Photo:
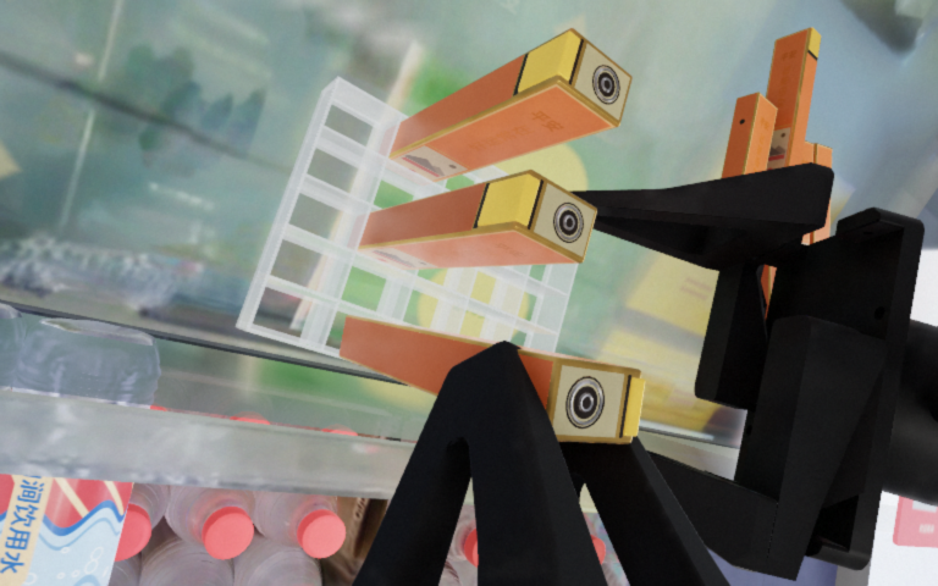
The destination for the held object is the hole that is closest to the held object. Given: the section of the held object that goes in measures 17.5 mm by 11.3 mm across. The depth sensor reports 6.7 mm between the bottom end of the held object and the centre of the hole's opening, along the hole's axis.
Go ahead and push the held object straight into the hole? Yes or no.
No. Turn the held object 9 degrees clockwise, as seen from its tail end. Then guide it straight in.
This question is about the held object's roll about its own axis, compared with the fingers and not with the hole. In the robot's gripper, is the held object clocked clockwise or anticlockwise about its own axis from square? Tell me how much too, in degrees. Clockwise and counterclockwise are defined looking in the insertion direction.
anticlockwise, 12 degrees
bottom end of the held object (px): [372, 339]
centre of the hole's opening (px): [363, 336]
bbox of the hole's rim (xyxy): [323, 303, 399, 368]
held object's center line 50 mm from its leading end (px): [476, 369]
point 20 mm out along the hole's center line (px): [394, 343]
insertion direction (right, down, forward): [-0.54, -0.02, 0.84]
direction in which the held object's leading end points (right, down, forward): [-0.53, -0.04, 0.84]
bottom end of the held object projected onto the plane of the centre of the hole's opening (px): [363, 337]
